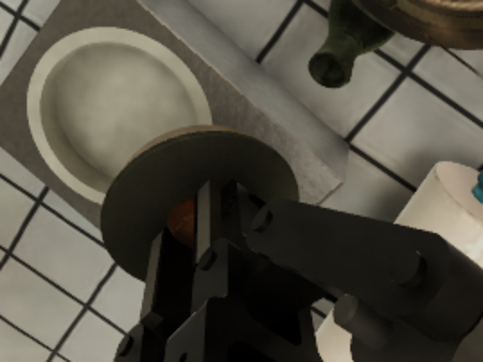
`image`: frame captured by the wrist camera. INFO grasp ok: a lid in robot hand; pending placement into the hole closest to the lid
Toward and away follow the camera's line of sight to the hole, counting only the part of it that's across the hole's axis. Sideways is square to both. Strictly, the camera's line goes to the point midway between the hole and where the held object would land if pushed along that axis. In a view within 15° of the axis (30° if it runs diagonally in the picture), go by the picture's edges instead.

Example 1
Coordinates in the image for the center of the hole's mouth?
[117, 123]
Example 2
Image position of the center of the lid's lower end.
[196, 191]
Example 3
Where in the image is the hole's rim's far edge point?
[76, 178]
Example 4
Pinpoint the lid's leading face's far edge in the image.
[153, 248]
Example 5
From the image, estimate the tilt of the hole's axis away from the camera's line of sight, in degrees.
32°
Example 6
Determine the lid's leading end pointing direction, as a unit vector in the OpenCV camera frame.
[-0.22, -0.50, 0.84]
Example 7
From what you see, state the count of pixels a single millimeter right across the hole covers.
2.7
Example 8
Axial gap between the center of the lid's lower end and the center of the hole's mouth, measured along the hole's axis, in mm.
28 mm
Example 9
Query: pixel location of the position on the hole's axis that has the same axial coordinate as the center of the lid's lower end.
[83, 155]
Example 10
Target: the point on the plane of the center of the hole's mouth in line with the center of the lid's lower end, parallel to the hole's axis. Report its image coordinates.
[217, 155]
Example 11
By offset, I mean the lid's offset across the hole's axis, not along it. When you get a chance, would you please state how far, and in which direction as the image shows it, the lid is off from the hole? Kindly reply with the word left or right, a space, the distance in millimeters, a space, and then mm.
right 36 mm
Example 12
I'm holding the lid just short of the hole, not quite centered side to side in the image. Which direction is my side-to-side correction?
Leftward.
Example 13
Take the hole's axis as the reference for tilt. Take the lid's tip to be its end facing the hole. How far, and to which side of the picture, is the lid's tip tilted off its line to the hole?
26° to the left
